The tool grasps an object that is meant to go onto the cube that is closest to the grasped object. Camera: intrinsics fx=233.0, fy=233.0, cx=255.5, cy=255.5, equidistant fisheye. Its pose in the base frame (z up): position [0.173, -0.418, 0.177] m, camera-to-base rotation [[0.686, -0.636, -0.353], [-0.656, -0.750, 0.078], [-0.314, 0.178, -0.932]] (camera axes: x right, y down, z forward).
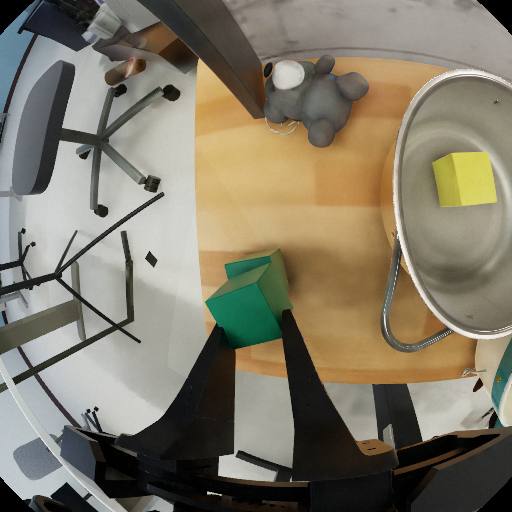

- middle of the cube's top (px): x=251, y=284
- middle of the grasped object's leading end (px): x=260, y=293
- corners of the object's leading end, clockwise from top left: x=227, y=279, x=271, y=261, x=294, y=307, x=250, y=321
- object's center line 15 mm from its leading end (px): x=252, y=306
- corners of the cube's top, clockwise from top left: x=223, y=264, x=269, y=255, x=280, y=305, x=235, y=309
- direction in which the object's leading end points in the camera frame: [0.28, -0.27, 0.92]
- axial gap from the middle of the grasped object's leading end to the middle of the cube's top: 4.2 mm
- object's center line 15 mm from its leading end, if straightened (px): x=251, y=303
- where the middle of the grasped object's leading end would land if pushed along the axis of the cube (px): x=262, y=291

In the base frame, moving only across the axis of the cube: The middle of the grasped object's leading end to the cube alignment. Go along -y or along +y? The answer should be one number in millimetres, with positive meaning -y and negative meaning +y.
-7.3

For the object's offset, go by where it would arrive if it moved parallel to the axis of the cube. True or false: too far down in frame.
True

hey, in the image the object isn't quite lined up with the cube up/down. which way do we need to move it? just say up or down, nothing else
up

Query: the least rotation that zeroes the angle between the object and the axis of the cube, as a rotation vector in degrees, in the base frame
[-5, 2, 0]

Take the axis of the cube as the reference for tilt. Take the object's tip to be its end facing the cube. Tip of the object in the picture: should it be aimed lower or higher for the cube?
lower

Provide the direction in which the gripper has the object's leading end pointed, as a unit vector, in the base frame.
[0.04, 0.09, -0.99]

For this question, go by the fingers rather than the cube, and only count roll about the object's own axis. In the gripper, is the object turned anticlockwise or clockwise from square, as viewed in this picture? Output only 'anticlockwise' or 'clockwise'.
anticlockwise

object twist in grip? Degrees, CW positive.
-11°

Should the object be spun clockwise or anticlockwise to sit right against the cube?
clockwise

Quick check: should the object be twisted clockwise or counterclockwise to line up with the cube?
clockwise
